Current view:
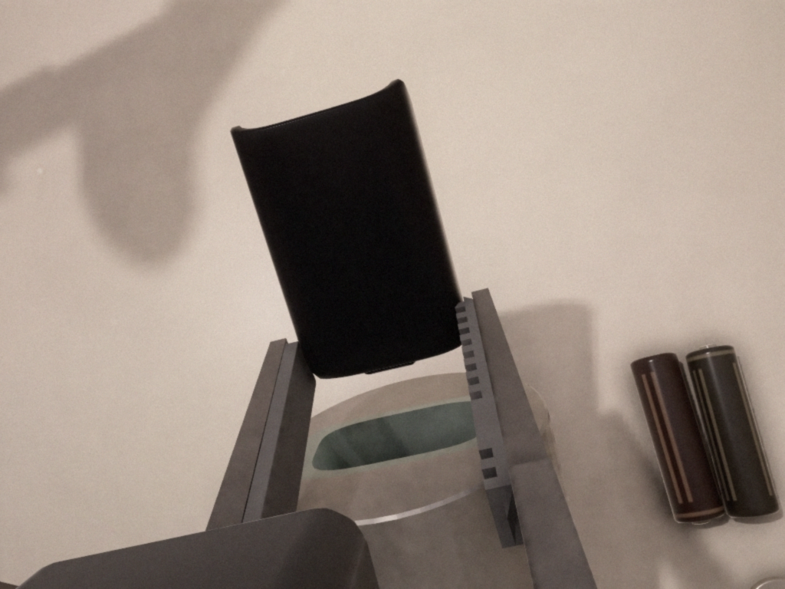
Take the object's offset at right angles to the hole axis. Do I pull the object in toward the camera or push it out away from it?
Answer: Pull it in toward the camera, 2.5 mm.
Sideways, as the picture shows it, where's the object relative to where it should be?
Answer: Too far right
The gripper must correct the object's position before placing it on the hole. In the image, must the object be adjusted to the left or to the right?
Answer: To the left
